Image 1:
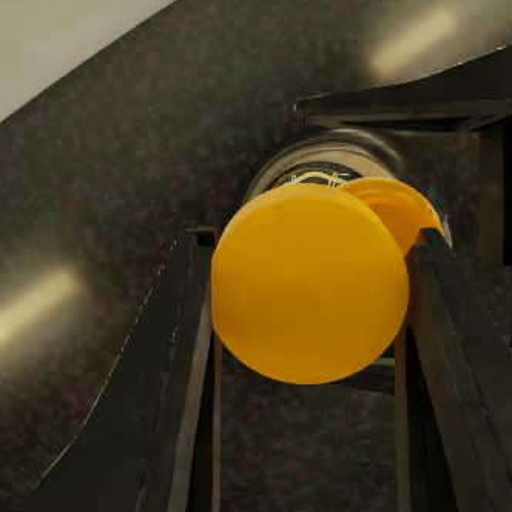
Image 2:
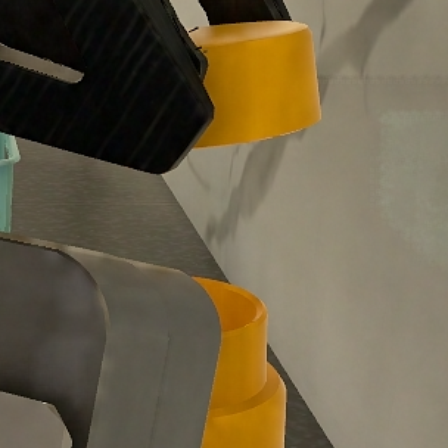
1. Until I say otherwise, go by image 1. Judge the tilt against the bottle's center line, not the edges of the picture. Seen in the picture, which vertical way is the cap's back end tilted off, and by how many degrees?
Down, 11°

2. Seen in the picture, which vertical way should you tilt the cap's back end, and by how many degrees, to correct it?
Up, 11°

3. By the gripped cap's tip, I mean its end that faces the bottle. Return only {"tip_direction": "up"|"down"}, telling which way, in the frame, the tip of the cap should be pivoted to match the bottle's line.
{"tip_direction": "down"}

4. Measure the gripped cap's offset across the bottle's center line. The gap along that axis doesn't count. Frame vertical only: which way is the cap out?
Toward the bottom

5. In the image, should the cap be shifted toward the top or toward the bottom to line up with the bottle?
Toward the top

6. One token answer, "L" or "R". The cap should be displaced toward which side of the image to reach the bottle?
R

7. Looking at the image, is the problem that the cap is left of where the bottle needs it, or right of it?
It's left of it.

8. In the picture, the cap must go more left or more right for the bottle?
More right
